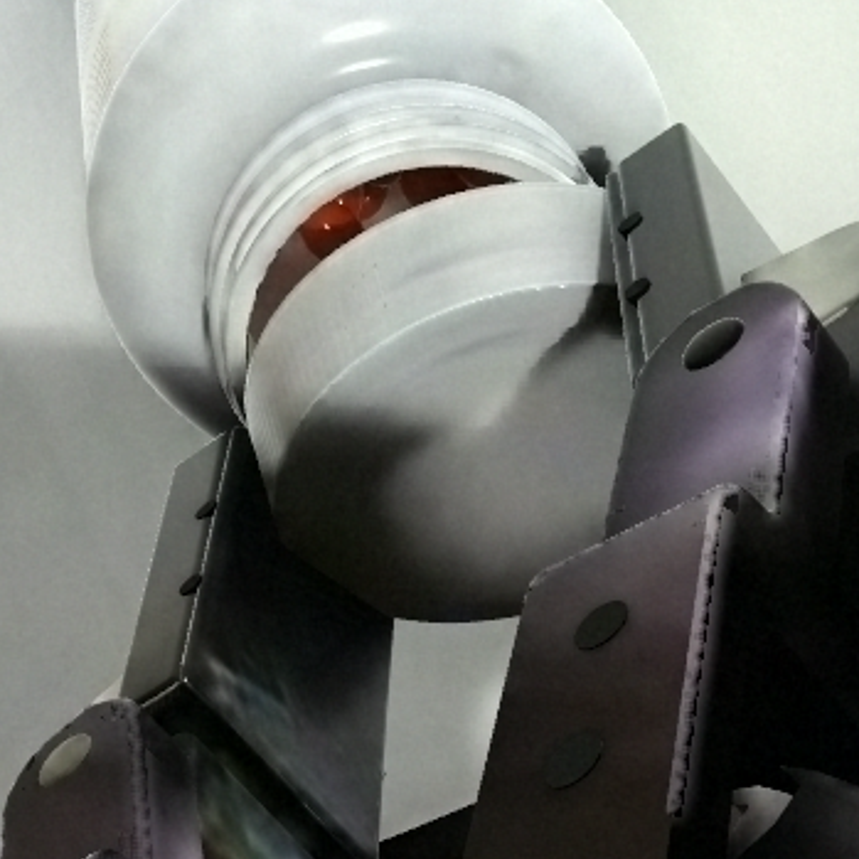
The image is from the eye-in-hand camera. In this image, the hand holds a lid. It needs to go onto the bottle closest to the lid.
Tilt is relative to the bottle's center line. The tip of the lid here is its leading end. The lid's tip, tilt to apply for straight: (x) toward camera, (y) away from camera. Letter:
y
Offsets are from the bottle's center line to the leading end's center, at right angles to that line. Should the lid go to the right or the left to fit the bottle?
It should go to the left.
